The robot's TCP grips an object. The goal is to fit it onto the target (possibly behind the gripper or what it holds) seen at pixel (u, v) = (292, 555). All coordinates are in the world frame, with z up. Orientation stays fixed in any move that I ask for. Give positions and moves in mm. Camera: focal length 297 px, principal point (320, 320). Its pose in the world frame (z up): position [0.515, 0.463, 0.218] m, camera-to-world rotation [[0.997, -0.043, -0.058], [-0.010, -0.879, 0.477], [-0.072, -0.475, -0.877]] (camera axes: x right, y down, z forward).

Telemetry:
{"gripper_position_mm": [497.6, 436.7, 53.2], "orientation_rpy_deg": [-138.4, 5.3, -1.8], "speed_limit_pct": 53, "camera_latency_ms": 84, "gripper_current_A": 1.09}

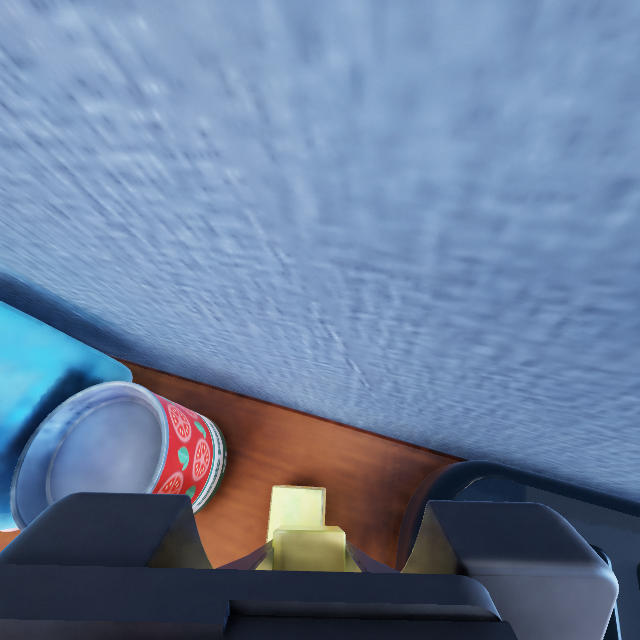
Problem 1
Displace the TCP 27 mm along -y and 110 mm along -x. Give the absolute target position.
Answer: [387.6, 409.7, 53.2]
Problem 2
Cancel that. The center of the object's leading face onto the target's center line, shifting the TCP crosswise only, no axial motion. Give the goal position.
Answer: [487.3, 437.6, 53.2]
